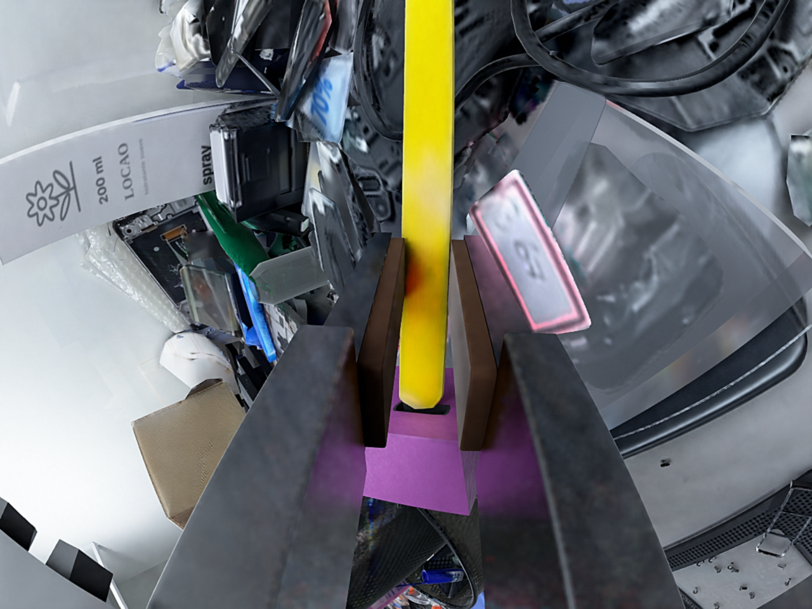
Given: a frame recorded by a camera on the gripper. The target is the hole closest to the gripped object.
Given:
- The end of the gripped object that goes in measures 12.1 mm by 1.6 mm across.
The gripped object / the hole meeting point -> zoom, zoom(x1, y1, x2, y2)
zoom(340, 240, 550, 450)
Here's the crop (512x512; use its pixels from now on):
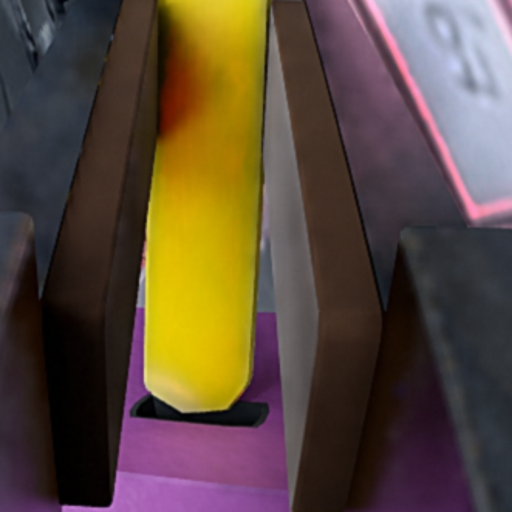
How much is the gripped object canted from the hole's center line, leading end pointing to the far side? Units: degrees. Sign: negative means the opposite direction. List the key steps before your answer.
If it were straight, the gripped object would be seen about 55° from end-on
It's seen about 50° from end-on
Its rear end leans 55 - 50 = 5° to the near side, so its leading end points to the far side
Final answer: 5
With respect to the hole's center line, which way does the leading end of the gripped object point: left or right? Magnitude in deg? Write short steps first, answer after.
Leading end at (193, 413)
30 mm back along its center line: (200, 171)
If it were straight, that would be at (143, 167)
The difference has a component of 55.0 px right
At about 10.2 px/mm, that's 55.0 / 10.2 = 5.4 mm
Its rear end leans asin(5.4 / 30) = 10° that way, so its leading end points left
Final answer: 10° left
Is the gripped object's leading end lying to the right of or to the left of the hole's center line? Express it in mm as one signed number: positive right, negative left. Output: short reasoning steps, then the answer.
Leading end at (193, 413), hole at (198, 410)
Gap along the axis ≈ -0.1 mm
Pushed straight in, it lands at (193, 412)
Its miss has a component of 5.4 px left
Scale that way ≈ 8.86 px/mm
Offset = 5.4 / 8.86 = 0.6 mm
Final answer: -0.6
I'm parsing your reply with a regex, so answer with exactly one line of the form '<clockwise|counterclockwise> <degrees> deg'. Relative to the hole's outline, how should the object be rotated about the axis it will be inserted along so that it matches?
clockwise 8 deg
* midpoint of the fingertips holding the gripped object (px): (211, 68)
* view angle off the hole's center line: 55°
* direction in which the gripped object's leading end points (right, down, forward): [-0.01, 0.91, 0.40]
